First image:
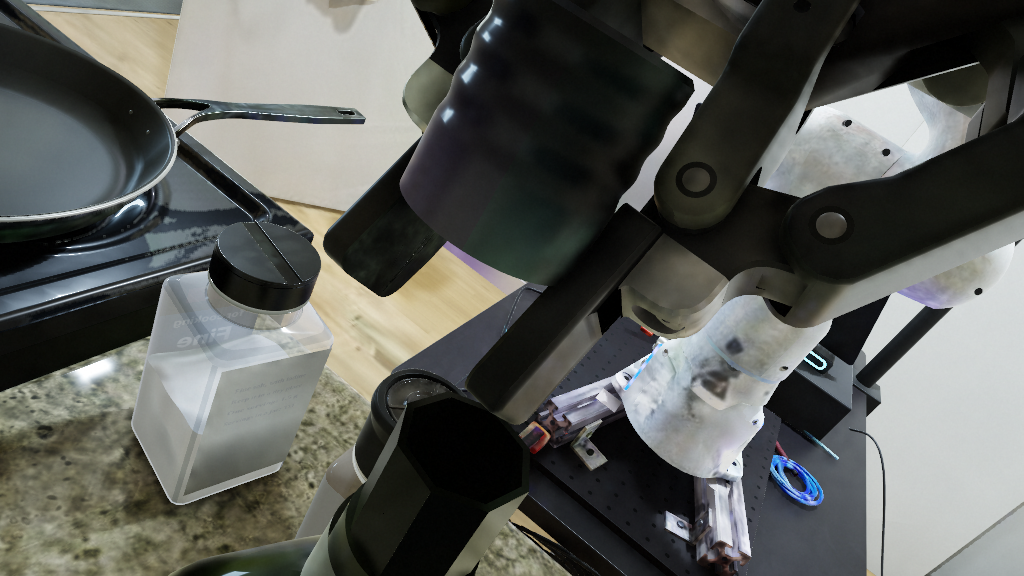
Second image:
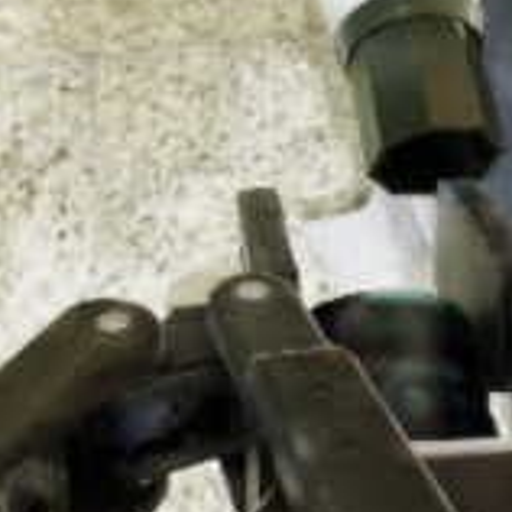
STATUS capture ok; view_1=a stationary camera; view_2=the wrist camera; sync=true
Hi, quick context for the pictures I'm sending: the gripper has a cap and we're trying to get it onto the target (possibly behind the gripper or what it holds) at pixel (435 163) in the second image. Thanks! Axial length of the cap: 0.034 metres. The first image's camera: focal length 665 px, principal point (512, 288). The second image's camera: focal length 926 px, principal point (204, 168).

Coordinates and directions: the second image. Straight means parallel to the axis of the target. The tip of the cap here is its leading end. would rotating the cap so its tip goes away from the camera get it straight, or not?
no
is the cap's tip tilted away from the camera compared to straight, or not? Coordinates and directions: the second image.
yes
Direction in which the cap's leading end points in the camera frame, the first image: [-0.49, 0.79, 0.37]
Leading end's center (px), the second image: (375, 339)
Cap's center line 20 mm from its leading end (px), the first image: (553, 114)
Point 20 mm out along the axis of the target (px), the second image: (457, 258)
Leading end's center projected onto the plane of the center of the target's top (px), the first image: (410, 378)
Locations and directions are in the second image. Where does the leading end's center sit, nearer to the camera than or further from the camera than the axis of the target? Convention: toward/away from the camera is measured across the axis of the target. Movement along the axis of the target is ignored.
Nearer
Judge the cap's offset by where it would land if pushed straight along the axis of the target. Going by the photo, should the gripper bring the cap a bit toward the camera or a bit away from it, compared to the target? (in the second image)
A bit away from the camera, 6.0 mm.
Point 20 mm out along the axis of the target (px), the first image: (516, 365)
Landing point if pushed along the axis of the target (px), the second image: (346, 163)
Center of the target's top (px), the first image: (466, 446)
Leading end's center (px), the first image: (488, 226)
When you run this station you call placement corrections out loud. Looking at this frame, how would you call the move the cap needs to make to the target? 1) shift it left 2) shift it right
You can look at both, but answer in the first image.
2
